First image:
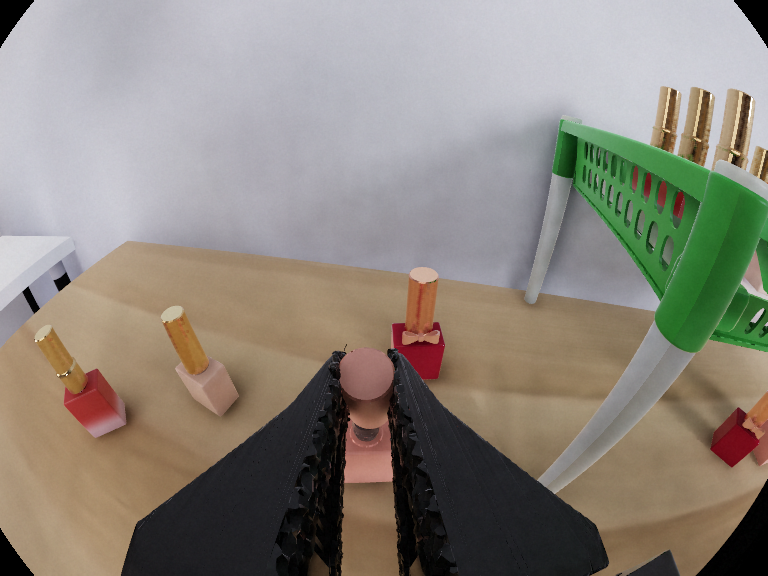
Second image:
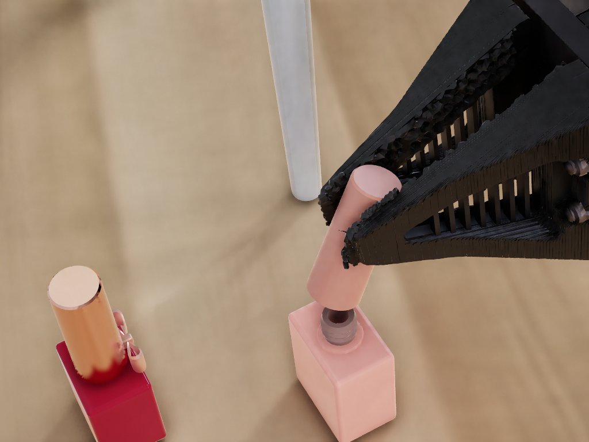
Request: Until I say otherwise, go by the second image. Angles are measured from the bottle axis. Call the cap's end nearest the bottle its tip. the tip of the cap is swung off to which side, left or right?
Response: left

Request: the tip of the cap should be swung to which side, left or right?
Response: right

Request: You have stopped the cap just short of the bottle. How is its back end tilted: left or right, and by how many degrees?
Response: Right, 20°

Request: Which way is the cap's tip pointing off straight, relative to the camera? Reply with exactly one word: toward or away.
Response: toward

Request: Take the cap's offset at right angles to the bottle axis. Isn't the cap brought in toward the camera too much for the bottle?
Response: No

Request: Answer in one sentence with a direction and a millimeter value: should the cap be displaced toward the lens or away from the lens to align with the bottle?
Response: It should be displaced 1.9 mm toward the lens.

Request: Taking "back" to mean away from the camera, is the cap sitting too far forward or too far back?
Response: too far back
